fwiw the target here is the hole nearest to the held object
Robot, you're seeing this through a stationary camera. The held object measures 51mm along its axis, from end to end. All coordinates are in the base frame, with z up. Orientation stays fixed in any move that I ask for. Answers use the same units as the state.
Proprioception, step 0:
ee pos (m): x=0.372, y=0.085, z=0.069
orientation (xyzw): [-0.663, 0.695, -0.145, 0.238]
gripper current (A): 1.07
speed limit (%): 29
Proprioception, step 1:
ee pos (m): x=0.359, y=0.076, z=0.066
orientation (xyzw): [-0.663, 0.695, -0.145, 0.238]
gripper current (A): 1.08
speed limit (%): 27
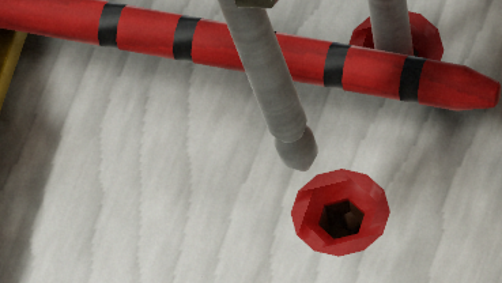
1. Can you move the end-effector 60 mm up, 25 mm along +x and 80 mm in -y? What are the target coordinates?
x=0.384, y=-0.004, z=0.126
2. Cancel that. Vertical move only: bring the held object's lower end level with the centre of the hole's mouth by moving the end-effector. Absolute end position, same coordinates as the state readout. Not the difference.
x=0.359, y=0.076, z=0.054
